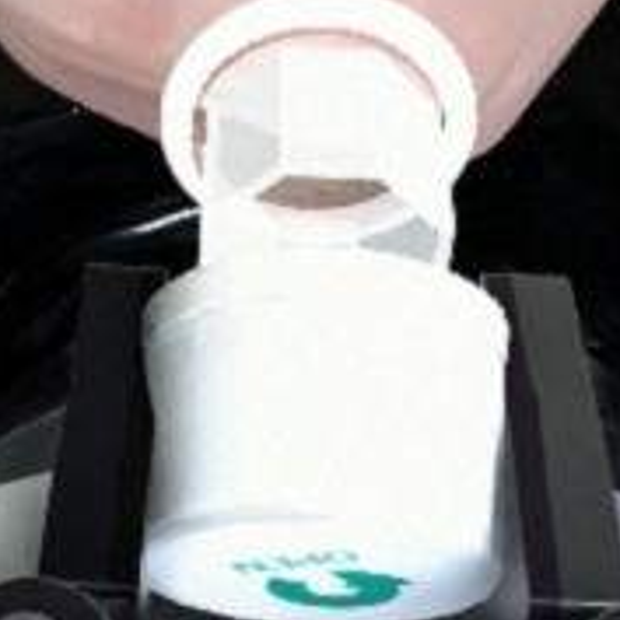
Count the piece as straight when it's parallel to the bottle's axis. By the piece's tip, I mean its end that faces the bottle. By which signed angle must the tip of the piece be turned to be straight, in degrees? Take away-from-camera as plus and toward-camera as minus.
+19°

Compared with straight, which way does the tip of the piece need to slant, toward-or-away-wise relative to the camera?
Away from the camera

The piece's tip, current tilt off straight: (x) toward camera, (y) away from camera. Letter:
x

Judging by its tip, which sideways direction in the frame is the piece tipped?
Right

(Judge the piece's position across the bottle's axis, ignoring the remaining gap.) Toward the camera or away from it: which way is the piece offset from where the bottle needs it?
Toward
